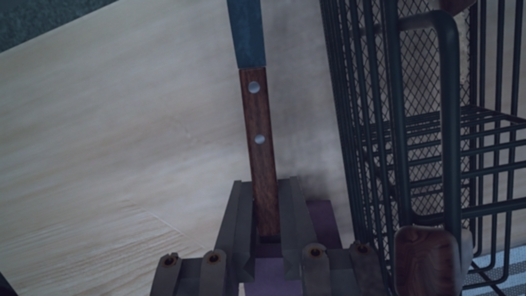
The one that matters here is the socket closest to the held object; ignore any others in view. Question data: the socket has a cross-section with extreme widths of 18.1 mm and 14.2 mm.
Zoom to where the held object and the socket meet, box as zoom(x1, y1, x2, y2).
zoom(220, 140, 350, 270)
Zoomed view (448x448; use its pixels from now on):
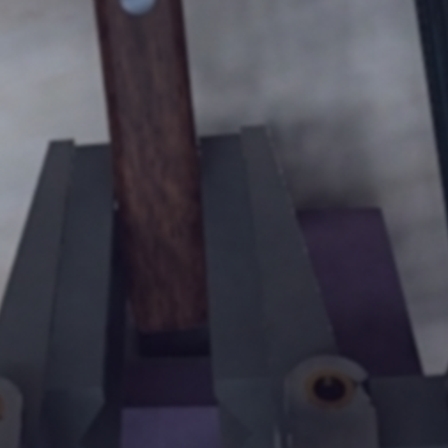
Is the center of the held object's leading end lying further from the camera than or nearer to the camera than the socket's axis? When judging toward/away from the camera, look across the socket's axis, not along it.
nearer
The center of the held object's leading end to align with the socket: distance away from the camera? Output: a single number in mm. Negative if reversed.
4.3
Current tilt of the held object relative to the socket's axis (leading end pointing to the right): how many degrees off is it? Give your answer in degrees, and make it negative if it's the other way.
1
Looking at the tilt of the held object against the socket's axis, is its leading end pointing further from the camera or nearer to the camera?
further
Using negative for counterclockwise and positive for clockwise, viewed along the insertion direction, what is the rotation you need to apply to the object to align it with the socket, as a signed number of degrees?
+7°
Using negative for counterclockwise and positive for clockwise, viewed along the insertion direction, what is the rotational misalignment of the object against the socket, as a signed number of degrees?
-7°
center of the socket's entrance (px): (181, 333)
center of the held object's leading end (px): (173, 319)
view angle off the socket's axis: 55°
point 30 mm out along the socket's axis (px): (167, 187)
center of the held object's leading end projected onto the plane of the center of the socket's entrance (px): (175, 348)
